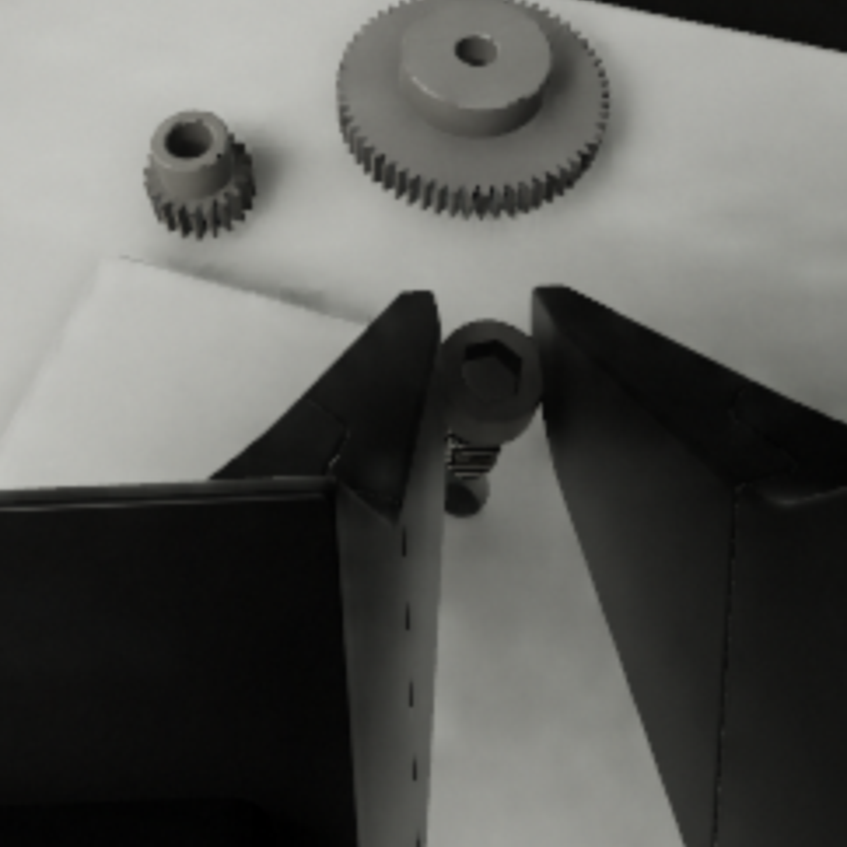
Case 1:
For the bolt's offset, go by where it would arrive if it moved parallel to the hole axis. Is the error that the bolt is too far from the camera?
No
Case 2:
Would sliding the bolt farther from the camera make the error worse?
No
